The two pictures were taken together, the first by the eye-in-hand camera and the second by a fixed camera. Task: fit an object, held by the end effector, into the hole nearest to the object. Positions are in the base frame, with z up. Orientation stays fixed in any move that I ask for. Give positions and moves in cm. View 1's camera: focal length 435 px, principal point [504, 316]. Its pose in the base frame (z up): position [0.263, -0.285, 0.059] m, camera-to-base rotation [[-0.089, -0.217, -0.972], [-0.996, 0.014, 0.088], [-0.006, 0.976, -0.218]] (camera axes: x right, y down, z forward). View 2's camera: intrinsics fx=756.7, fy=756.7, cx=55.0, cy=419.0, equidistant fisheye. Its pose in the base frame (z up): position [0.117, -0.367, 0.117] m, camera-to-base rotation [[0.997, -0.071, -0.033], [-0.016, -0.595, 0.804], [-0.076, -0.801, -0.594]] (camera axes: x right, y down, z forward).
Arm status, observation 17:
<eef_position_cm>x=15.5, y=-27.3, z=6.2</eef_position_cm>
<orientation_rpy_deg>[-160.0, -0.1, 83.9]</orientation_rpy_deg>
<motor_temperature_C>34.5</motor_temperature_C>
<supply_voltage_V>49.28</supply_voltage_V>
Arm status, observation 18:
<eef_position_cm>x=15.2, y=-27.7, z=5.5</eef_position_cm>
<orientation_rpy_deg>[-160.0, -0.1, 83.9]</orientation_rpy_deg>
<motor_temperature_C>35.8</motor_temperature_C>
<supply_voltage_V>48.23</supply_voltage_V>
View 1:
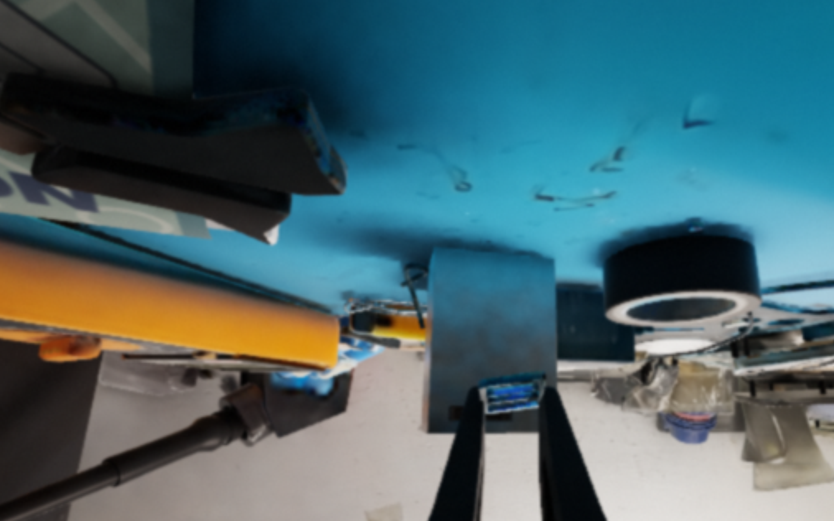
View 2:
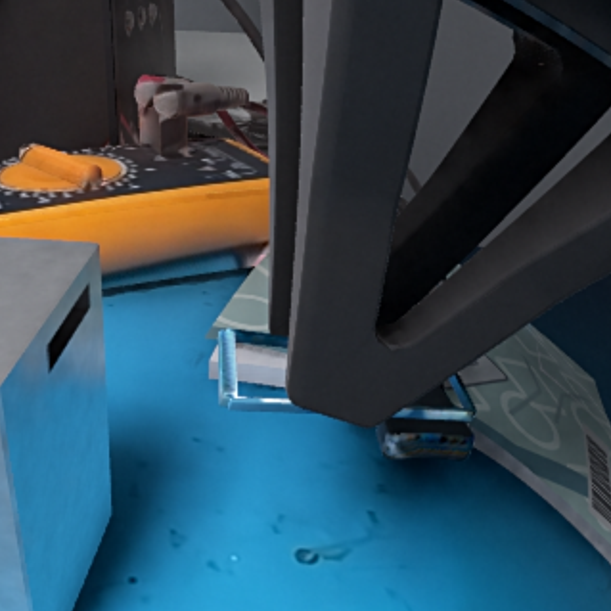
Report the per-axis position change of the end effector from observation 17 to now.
x=-0.3, y=-0.4, z=-0.7
